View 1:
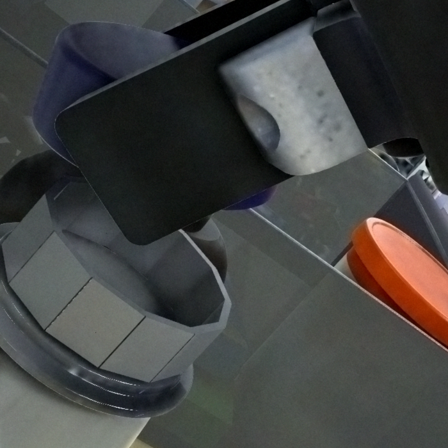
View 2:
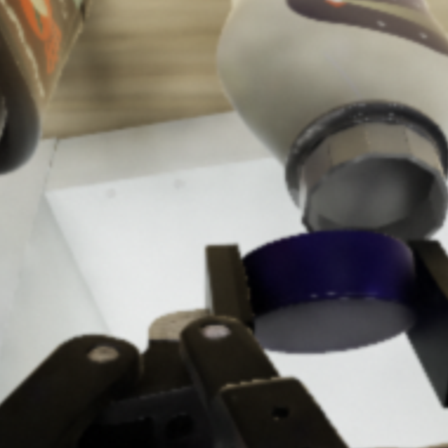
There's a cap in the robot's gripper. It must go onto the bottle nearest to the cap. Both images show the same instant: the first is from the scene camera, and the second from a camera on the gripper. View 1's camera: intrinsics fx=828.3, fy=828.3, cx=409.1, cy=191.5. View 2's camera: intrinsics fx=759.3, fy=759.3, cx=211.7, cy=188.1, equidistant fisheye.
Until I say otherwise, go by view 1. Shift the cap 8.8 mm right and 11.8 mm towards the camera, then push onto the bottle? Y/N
No. Swing the cap's rear end 19° right and 5° away from the camera, pivoting on its leading end. Then make that move, and guide it straight on.
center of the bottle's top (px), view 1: [145, 251]
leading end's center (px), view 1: [160, 149]
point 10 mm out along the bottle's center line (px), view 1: [185, 206]
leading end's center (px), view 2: [323, 268]
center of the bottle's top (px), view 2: [377, 211]
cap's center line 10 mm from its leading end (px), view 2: [327, 310]
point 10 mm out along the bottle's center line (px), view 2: [383, 242]
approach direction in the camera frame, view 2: [0.02, -0.66, 0.75]
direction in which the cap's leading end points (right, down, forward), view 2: [-0.03, -0.87, 0.48]
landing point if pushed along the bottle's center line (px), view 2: [319, 234]
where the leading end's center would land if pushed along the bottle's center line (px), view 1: [120, 194]
